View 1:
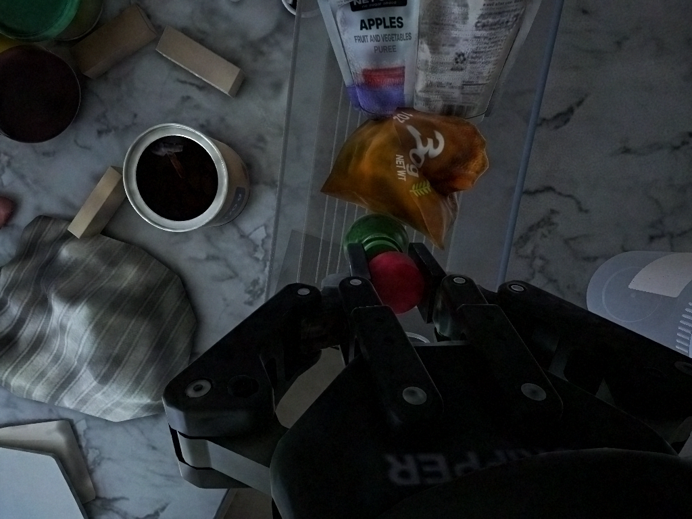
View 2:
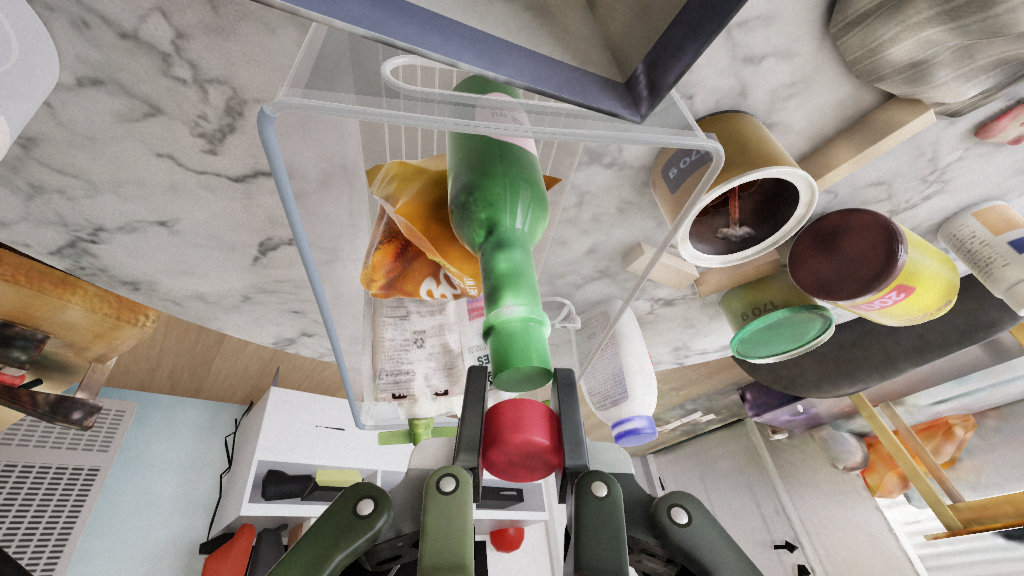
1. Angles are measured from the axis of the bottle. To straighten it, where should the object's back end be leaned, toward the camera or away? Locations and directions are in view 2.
It should be leaned away from the camera.
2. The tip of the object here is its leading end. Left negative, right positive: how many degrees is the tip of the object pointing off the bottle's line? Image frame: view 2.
7°
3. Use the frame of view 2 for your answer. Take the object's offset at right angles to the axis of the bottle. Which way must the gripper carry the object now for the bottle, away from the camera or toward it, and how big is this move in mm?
Away from the camera, 2.3 mm.
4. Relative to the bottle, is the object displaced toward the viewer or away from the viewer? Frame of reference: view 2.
Toward the viewer
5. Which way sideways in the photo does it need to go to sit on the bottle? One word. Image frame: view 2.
right
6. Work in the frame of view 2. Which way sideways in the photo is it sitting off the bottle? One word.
left
